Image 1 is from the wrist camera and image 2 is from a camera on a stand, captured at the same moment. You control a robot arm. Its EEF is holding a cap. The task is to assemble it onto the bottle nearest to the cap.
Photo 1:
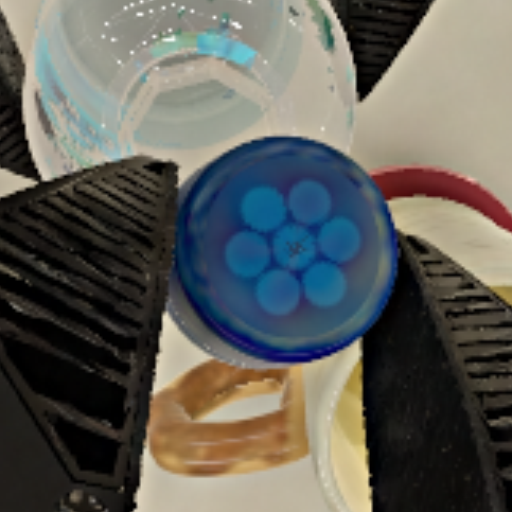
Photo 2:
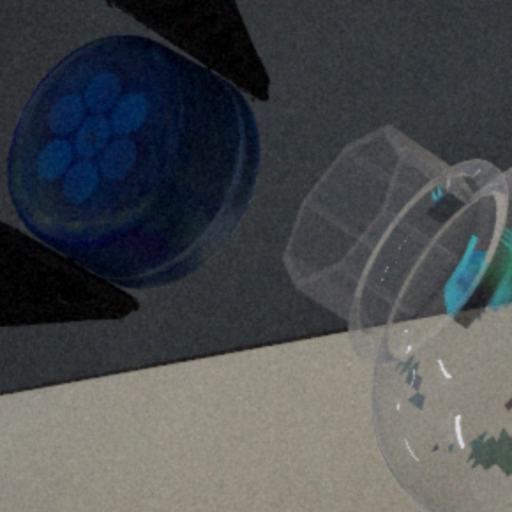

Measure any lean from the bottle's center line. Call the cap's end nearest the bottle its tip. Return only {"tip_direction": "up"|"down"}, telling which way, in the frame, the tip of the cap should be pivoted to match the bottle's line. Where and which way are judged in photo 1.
{"tip_direction": "up"}

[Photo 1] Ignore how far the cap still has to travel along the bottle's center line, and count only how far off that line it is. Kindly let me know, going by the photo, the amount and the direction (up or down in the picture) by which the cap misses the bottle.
Down, 12 mm

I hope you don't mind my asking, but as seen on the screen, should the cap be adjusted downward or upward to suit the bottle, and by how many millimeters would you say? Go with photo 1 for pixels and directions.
Upward, 12 mm

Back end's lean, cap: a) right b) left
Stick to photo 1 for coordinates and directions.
a

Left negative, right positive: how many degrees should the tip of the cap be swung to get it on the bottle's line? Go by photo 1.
11°

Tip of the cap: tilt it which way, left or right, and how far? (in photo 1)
11° to the right

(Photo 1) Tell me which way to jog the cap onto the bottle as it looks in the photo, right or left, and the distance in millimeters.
Left, 6 millimeters

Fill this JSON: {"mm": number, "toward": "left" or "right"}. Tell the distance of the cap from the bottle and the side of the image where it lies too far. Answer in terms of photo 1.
{"mm": 6, "toward": "right"}

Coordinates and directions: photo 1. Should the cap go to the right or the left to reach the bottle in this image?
The left
